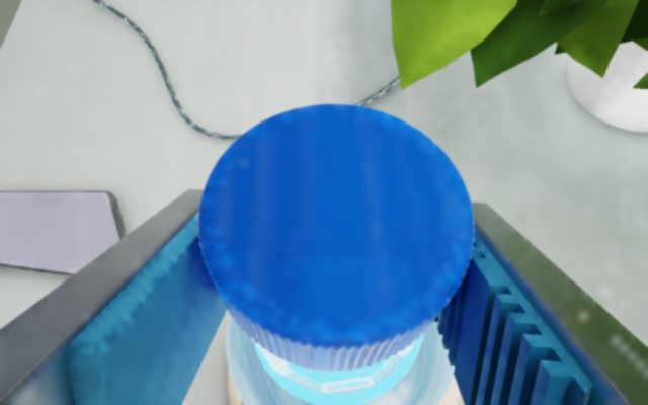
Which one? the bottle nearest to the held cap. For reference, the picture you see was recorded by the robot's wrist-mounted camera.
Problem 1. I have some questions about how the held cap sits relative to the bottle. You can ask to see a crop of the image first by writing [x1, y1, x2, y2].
[100, 15, 490, 405]
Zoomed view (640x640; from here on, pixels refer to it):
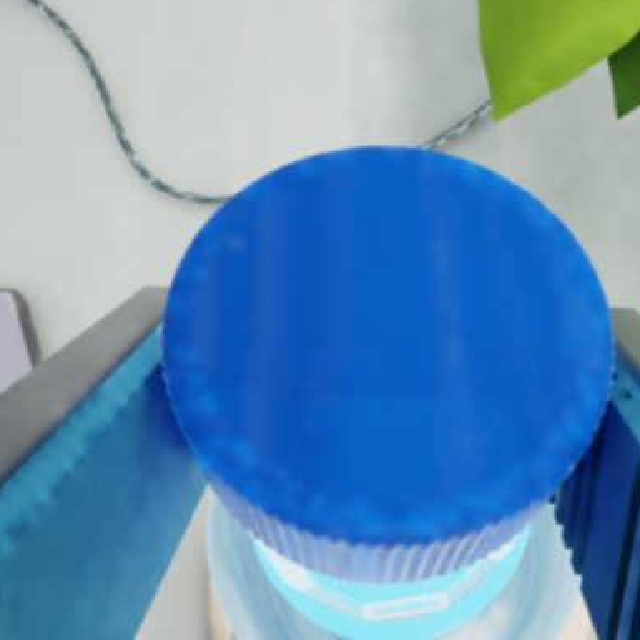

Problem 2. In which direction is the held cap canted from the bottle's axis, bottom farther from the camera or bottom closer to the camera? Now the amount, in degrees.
5 degrees closer

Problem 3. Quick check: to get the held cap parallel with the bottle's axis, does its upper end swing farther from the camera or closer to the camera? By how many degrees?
5 degrees closer

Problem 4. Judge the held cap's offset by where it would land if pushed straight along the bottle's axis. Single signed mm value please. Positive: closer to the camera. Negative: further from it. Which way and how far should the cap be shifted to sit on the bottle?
4.9

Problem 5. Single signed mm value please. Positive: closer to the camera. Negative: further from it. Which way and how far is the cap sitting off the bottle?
-4.9

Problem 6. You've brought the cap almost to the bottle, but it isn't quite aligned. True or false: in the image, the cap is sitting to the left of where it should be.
False

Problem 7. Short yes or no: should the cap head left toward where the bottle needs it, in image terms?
Yes

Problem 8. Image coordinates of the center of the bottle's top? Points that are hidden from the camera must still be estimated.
[381, 452]

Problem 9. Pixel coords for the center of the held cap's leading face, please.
[380, 397]

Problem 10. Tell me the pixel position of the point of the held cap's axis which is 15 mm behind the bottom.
[386, 334]

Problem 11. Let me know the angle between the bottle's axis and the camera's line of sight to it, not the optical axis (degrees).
13

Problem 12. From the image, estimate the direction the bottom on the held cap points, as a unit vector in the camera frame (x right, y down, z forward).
[-0.02, 0.51, 0.86]

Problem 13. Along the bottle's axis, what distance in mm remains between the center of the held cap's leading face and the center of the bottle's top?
Unclear from nearly end-on: probably 0 to 8 mm. A side view would help.

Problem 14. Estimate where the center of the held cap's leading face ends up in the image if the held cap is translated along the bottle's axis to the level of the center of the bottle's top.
[382, 411]
